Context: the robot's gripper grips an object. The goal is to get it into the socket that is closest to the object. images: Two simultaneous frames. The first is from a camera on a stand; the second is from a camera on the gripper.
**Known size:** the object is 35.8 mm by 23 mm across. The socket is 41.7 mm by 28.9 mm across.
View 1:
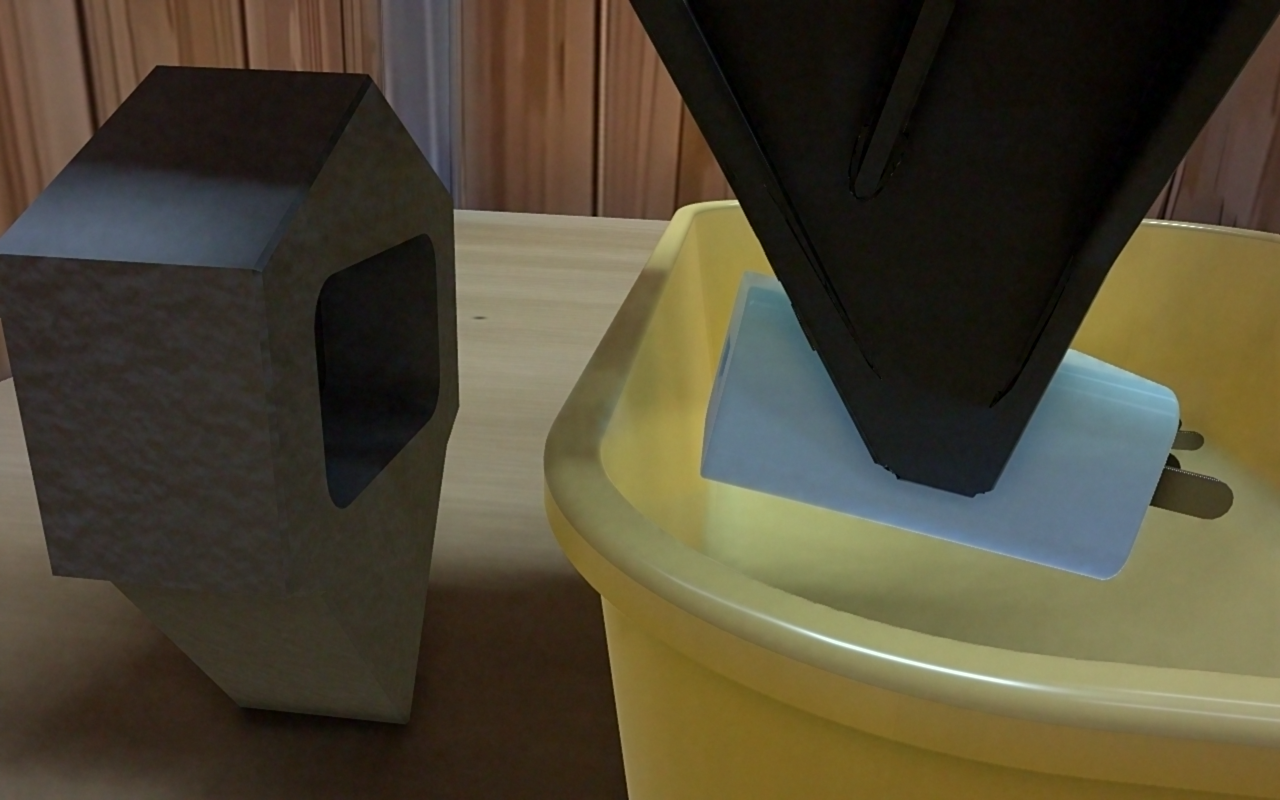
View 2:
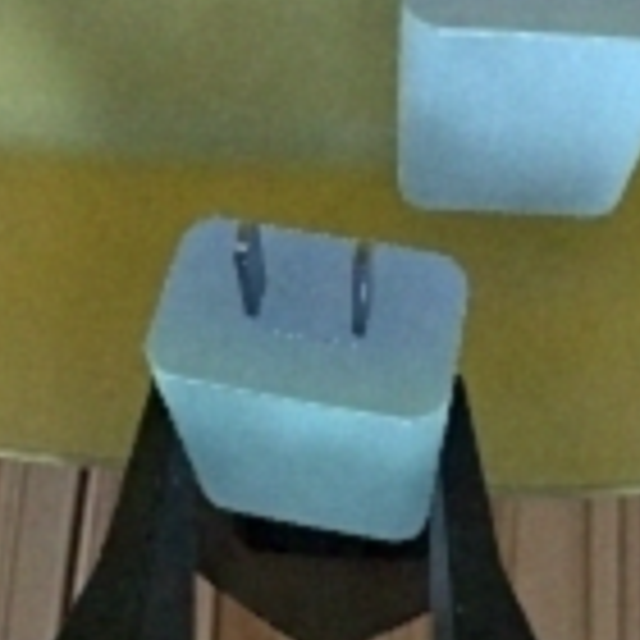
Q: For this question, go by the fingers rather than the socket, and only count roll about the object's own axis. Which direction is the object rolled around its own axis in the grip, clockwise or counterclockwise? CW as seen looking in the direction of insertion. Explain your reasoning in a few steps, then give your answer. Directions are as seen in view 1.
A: Across its leading end, its midline runs from (701,446) to (746,276)
Square in the fingers, that would run from (702,441) to (746,278)
So it's rolled about 10° clockwise
So: clockwise

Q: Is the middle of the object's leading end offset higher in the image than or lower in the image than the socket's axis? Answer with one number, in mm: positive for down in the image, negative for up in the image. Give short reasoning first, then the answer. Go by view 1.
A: Leading end at (723,363), socket at (388,358)
Gap along the axis ≈ 44.7 mm
Pushed straight in, it lands at (387,340)
Its miss has a component of 17.5 px up in the image
Scale that way ≈ 7.47 px/mm
Offset = 17.5 / 7.47 = 2.3 mm
So: -2.3

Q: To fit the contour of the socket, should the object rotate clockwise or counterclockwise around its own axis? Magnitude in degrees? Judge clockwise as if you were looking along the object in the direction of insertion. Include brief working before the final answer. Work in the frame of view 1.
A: Across its leading end, its midline runs from (701,446) to (746,276)
Matched to the socket, that would run from (702,443) to (746,277)
So it's rolled about 7° clockwise
So: 7 degrees counterclockwise

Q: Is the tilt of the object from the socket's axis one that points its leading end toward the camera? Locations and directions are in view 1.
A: yes

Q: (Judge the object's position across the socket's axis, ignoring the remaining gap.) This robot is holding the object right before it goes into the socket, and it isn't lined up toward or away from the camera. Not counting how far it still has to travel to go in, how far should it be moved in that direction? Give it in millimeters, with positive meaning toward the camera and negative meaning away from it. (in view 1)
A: -0.9 mm

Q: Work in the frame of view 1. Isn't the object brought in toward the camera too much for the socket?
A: Yes
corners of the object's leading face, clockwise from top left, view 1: (743,267), (750,288), (697,487), (704,416)
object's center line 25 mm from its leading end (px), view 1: (913,410)
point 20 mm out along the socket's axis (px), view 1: (535,368)
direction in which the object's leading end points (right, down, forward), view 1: [-0.97, -0.24, 0.04]
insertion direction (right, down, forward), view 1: [-0.99, -0.07, 0.09]
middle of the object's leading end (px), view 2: (322,459)
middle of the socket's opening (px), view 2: (337,487)
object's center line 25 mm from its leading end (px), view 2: (315,394)
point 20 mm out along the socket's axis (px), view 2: (331,470)
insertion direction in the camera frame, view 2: [0.00, 0.47, 0.88]
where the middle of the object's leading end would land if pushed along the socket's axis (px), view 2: (336,499)
